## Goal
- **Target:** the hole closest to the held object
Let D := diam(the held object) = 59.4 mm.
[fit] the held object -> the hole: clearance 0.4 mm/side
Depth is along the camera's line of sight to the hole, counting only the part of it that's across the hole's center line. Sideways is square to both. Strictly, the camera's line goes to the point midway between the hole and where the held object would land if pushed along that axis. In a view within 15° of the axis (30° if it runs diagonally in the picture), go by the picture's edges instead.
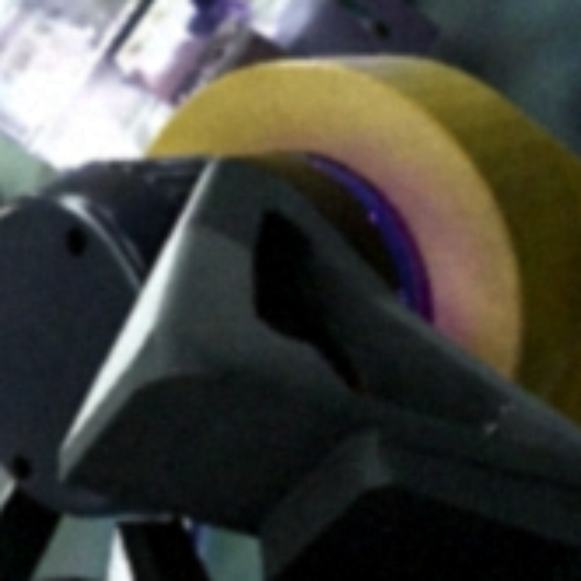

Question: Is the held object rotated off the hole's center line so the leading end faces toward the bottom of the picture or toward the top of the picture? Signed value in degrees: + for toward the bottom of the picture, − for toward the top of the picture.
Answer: 3

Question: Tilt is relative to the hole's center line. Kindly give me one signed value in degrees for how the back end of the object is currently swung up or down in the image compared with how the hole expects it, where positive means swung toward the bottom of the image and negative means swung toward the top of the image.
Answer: -3°

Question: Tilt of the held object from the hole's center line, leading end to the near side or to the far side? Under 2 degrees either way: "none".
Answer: none

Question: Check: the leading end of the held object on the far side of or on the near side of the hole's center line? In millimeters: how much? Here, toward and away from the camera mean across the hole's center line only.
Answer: near side, 1.2 mm

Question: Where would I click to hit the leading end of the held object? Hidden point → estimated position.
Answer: x=294, y=297

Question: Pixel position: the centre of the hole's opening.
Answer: x=296, y=299

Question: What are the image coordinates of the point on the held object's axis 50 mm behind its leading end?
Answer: x=112, y=345

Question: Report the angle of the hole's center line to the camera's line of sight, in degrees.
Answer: 36 degrees

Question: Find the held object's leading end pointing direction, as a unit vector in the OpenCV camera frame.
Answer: [0.58, 0.05, 0.81]

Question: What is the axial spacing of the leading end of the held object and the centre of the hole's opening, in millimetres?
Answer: 2.2 mm

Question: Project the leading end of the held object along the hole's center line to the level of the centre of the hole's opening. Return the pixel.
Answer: x=300, y=295

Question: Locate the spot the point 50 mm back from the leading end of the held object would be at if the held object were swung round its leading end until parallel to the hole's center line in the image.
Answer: x=121, y=361

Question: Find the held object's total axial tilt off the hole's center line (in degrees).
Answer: 3 degrees
